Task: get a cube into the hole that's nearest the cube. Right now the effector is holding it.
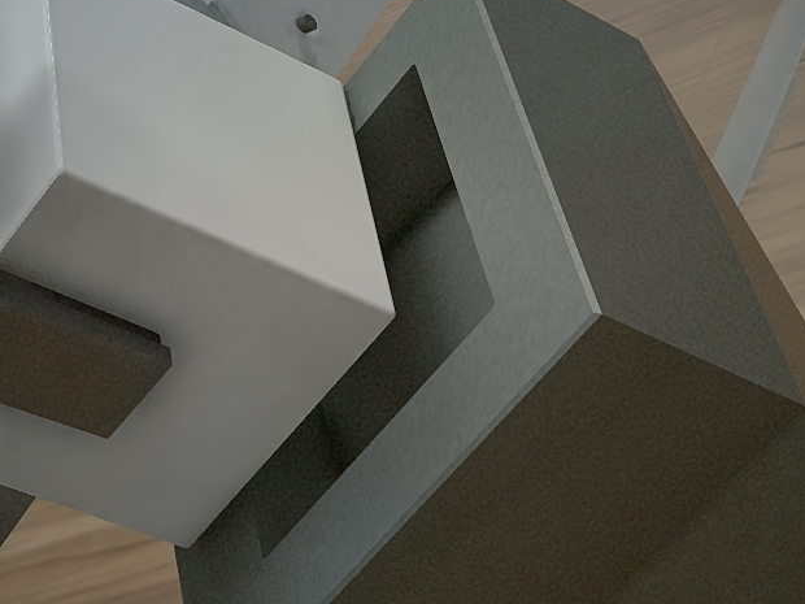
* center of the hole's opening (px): (340, 305)
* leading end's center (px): (267, 311)
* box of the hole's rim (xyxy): [212, 62, 495, 560]
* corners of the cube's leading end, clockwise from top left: (343, 80), (398, 315), (188, 551), (157, 308)
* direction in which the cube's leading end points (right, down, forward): [0.79, 0.35, 0.50]
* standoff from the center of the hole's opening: 1.2 mm
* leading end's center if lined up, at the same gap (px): (335, 303)
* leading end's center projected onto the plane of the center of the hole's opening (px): (272, 313)
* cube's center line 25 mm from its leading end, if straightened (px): (152, 264)
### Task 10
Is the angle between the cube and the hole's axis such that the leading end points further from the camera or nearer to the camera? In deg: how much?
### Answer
1 degree nearer
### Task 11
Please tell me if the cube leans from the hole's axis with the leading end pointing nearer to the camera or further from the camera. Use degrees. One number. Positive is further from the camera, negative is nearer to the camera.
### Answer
-1
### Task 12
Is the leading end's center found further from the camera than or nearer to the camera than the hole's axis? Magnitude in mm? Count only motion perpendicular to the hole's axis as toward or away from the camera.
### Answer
22.2 mm further
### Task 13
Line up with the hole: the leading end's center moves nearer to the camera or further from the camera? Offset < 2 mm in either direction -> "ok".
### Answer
nearer
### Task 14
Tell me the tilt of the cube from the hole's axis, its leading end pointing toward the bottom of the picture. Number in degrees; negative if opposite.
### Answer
0
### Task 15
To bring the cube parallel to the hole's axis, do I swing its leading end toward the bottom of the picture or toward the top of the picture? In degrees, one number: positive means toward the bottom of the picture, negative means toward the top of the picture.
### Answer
0
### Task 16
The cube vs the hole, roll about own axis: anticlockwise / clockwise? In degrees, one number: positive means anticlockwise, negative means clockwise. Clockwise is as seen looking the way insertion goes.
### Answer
-1
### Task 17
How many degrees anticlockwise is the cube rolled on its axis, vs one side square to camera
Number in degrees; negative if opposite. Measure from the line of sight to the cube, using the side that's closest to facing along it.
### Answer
-35
